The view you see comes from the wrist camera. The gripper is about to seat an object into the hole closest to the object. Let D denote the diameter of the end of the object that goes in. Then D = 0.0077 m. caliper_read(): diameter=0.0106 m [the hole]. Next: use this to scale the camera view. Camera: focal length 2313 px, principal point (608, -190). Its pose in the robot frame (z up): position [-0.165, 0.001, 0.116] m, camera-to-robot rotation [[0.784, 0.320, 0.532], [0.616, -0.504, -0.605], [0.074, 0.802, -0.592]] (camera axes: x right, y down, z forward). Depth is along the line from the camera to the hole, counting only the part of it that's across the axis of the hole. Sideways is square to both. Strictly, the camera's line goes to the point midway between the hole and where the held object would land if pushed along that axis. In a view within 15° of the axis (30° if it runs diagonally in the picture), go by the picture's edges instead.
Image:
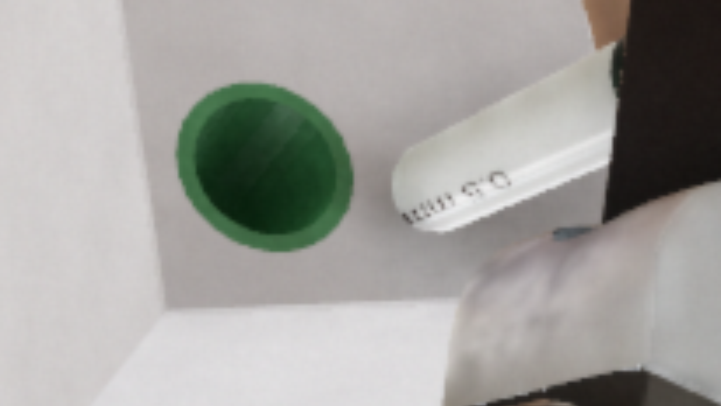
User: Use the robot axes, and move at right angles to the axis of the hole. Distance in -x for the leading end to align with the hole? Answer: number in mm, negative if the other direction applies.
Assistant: 10.4

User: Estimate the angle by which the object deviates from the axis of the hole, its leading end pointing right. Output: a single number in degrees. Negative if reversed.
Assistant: -17

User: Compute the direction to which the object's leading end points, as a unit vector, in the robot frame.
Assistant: [-0.13, -0.99, -0.06]

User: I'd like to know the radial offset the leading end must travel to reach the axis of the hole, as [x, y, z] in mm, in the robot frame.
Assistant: [-10.4, -2.0, -1.5]
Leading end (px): (414, 196)
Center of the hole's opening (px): (266, 165)
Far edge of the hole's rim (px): (307, 118)
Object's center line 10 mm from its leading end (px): (510, 151)
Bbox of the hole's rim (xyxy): [193, 98, 336, 234]
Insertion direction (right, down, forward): [-0.46, 0.56, 0.69]
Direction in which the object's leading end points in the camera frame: [-0.71, 0.41, 0.57]
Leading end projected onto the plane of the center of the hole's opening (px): (404, 206)
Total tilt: 18°
